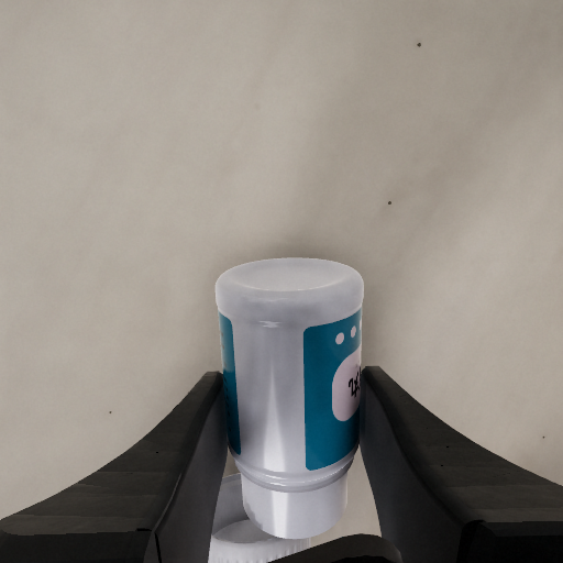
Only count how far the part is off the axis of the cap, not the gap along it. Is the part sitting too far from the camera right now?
No

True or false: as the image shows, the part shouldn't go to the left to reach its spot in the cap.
False

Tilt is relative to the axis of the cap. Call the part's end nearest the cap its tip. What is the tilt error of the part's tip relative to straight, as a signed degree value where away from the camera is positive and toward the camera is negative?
+10.3°

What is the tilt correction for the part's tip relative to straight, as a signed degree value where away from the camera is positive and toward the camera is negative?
-10.3°

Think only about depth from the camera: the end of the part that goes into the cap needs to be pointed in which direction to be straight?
Toward the camera
